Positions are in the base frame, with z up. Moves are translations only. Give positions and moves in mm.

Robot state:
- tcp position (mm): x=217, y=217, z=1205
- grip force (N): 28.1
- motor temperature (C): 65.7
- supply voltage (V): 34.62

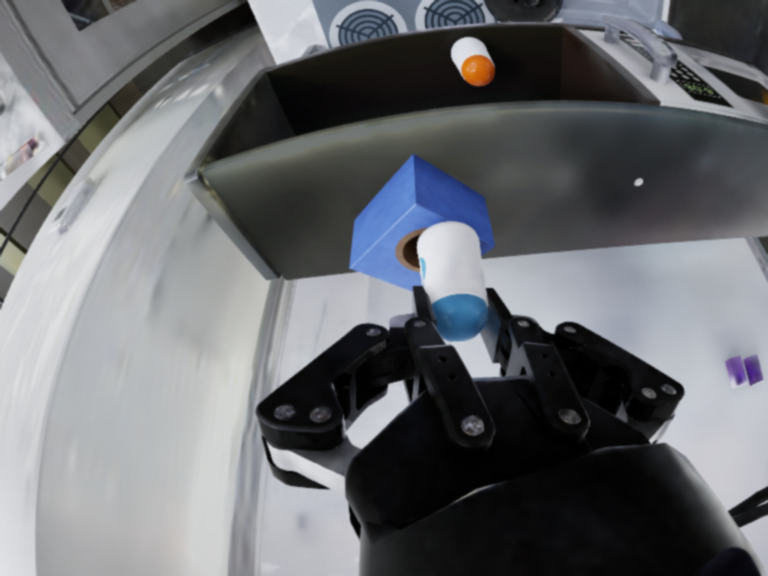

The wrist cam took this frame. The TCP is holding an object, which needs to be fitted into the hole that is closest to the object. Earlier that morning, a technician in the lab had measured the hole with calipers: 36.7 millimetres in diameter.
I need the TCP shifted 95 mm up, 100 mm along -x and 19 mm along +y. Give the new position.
x=117, y=236, z=1300
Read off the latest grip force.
28.1 N
